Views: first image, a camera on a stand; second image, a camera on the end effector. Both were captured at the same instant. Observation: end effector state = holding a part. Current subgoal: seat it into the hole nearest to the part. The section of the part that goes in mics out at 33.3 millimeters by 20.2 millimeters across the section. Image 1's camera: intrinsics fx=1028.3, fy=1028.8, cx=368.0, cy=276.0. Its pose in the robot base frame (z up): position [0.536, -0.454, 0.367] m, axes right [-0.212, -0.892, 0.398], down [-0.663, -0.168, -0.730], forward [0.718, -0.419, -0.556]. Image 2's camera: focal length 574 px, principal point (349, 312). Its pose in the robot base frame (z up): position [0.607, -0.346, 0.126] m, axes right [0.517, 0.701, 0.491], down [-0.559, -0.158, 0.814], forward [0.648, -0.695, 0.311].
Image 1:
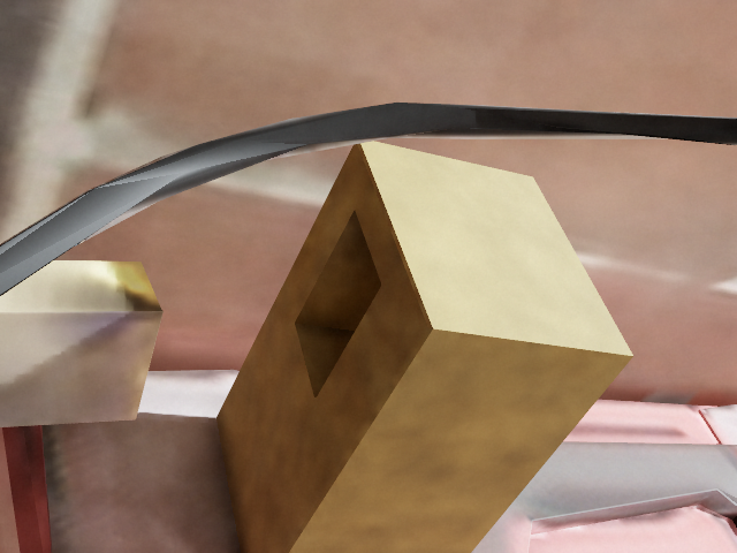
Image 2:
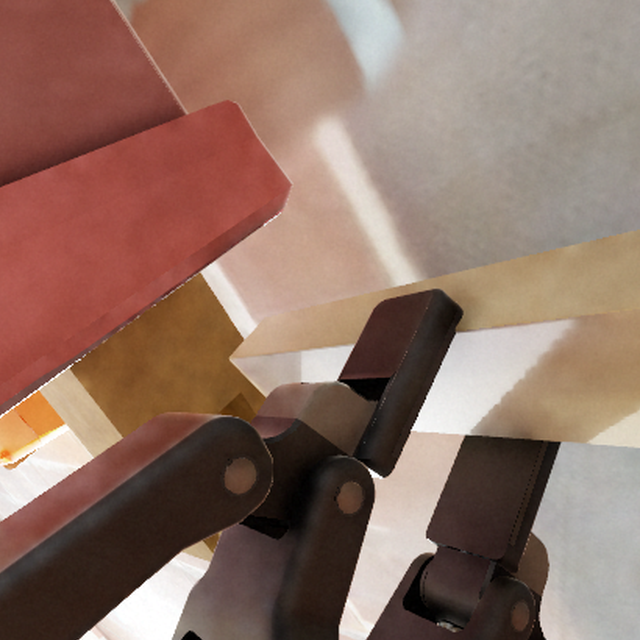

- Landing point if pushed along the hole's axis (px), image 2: (222, 375)
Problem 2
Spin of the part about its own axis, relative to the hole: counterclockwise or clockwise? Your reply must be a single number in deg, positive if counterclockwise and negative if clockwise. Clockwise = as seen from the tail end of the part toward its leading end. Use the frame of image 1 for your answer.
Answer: 9
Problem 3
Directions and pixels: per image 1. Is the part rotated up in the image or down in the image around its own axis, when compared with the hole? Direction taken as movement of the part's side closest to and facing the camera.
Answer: Up
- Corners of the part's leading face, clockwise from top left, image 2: (263, 317), (321, 380), (290, 422), (227, 358)
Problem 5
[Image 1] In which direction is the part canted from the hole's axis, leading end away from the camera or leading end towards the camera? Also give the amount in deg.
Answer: 3 degrees away
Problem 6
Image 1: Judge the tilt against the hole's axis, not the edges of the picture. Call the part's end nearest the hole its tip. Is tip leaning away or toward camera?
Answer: away
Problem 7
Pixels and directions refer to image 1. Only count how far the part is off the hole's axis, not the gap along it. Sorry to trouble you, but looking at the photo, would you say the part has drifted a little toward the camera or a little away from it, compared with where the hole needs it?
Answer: away
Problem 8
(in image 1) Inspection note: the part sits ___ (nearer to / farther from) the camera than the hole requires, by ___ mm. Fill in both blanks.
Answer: Farther from, 27.9 mm
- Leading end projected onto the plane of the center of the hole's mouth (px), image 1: (281, 357)
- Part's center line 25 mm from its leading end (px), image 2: (313, 367)
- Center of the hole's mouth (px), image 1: (334, 305)
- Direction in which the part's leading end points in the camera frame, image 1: [0.87, 0.02, 0.50]
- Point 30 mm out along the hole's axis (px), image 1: (213, 288)
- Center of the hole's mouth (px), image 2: (244, 448)
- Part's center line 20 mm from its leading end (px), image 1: (55, 343)
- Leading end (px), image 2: (276, 370)
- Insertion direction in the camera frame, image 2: [-0.68, 0.13, 0.72]
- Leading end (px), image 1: (139, 341)
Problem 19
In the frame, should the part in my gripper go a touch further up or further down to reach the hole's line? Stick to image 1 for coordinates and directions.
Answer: up
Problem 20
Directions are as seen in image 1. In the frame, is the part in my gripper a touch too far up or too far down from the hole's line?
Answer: down
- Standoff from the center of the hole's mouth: 37.4 mm
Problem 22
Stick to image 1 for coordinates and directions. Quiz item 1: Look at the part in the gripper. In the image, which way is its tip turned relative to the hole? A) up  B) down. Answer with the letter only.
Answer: A
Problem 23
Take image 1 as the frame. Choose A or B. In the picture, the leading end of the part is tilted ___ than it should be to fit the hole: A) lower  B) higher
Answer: B
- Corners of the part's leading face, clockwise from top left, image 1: (142, 261), (163, 311), (136, 421), (118, 368)
